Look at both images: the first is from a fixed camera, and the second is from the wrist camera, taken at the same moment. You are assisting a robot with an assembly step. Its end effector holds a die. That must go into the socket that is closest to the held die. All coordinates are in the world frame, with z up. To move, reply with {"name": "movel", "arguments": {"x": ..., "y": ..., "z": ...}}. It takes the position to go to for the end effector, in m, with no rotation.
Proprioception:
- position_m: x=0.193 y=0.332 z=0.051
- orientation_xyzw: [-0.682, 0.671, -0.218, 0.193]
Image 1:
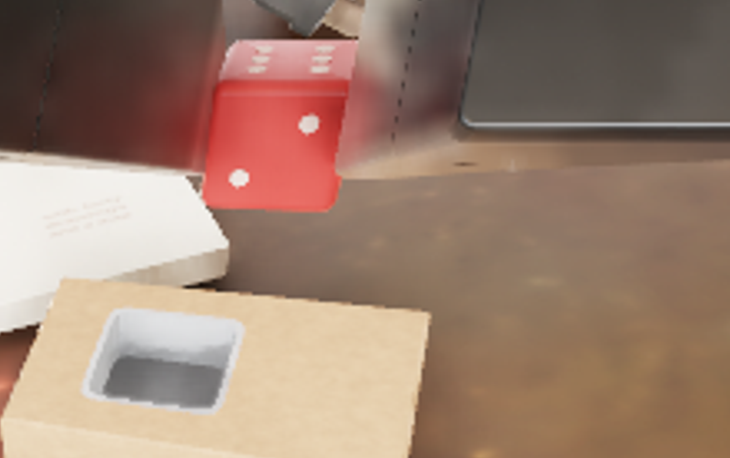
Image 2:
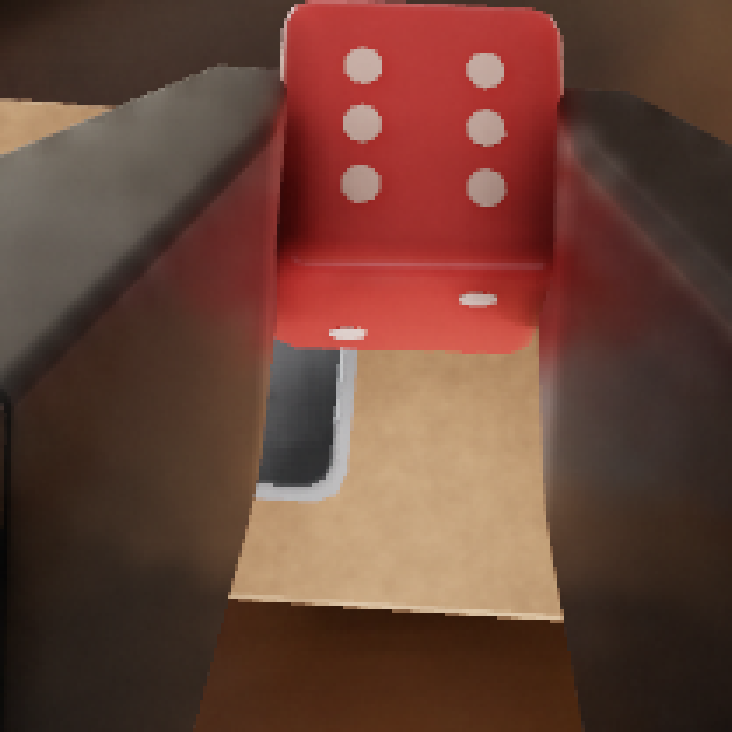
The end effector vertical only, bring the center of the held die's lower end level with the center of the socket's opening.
{"name": "movel", "arguments": {"x": 0.193, "y": 0.332, "z": 0.026}}
